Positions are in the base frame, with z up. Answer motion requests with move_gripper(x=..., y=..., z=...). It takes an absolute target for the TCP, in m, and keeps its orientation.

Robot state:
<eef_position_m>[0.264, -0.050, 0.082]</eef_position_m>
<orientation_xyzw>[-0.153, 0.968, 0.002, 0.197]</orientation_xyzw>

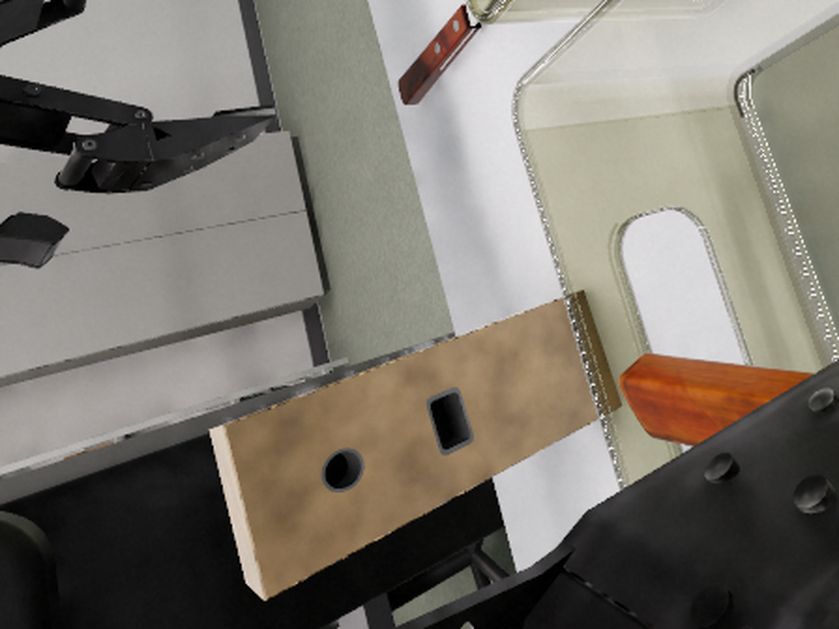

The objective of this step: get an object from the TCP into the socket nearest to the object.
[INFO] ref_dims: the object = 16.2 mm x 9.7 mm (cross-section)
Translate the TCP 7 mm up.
move_gripper(x=0.264, y=-0.050, z=0.089)
